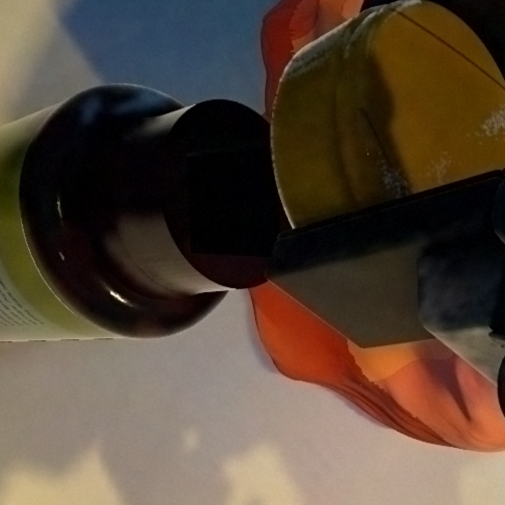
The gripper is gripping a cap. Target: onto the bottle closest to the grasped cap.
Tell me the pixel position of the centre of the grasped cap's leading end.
[369, 170]

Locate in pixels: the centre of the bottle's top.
[236, 195]

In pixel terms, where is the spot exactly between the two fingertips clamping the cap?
[354, 171]

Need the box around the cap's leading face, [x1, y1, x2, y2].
[269, 37, 448, 301]

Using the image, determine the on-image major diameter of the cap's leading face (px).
271

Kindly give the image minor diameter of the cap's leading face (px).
167

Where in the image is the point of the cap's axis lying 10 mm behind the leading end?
[420, 153]

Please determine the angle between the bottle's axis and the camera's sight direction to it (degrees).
42

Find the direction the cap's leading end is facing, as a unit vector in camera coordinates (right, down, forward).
[-0.72, 0.08, 0.69]

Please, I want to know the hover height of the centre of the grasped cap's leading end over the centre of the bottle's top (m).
0.0301

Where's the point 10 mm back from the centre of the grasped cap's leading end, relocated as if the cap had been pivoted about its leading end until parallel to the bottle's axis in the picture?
[422, 160]

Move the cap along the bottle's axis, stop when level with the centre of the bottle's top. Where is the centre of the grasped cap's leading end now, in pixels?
[238, 196]

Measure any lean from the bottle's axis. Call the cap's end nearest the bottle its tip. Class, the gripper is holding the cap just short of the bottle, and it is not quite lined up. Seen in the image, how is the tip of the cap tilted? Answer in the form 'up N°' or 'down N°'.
down 6°

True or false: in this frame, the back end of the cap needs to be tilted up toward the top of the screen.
False

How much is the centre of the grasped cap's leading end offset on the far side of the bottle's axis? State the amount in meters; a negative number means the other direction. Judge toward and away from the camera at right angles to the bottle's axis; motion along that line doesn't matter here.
0.0005
